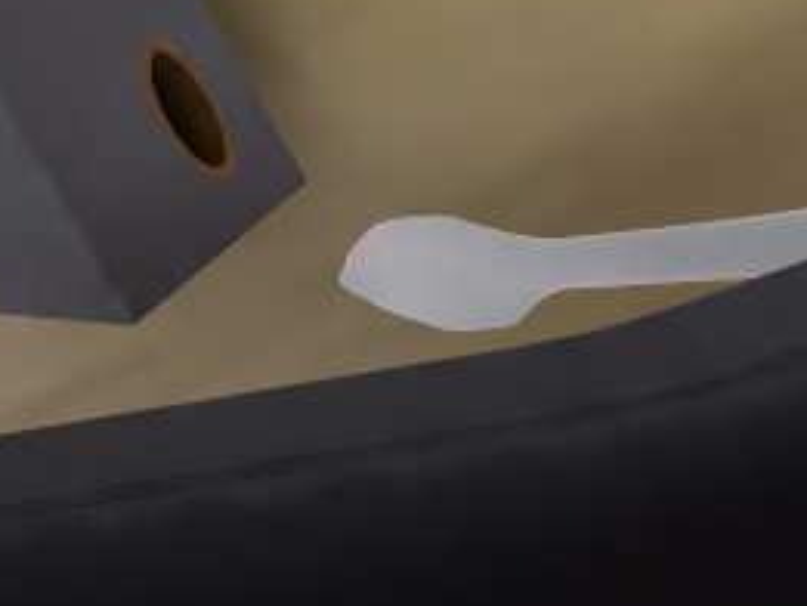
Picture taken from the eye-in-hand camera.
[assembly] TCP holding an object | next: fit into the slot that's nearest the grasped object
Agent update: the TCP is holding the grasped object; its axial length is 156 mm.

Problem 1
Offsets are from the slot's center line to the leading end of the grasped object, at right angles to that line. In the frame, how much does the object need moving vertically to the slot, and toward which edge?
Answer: 11.0 mm, toward the top edge
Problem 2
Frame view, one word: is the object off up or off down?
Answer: down
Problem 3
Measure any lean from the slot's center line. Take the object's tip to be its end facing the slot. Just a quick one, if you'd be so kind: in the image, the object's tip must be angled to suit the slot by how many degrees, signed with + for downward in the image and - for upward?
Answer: -4°
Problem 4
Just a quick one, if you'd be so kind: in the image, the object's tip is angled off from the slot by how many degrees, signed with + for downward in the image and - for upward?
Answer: +4°
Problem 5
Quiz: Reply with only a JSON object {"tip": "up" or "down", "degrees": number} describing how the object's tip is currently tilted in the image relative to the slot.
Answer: {"tip": "down", "degrees": 4}
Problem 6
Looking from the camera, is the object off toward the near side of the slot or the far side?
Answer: Near side
